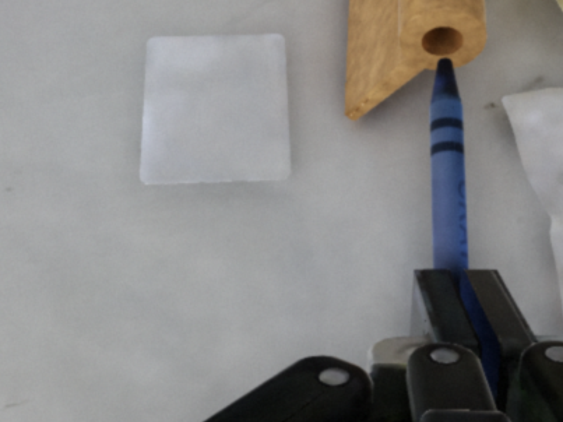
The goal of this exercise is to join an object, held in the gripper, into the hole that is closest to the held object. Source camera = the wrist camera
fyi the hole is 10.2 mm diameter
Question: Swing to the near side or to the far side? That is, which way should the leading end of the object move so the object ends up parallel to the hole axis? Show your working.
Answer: If it were straight, the object would be seen about 49° from end-on
It's seen about 60° from end-on
Its back end leans 60 - 49 = 11° to the far side, so its leading end points to the near side
So: far side
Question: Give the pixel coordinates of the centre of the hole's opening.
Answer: (442, 41)
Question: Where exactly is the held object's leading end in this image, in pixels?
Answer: (444, 60)
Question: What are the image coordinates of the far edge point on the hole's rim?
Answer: (442, 55)
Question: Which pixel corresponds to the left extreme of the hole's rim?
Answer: (421, 42)
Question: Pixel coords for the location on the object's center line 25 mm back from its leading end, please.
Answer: (447, 155)
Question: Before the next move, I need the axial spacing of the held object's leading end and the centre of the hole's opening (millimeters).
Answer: 6.3
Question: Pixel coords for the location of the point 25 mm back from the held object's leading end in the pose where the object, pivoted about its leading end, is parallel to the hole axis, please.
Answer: (447, 146)
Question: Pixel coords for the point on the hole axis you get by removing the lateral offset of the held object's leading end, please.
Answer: (442, 61)
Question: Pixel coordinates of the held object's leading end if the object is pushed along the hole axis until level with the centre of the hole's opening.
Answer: (444, 40)
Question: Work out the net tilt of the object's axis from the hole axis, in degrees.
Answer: 10
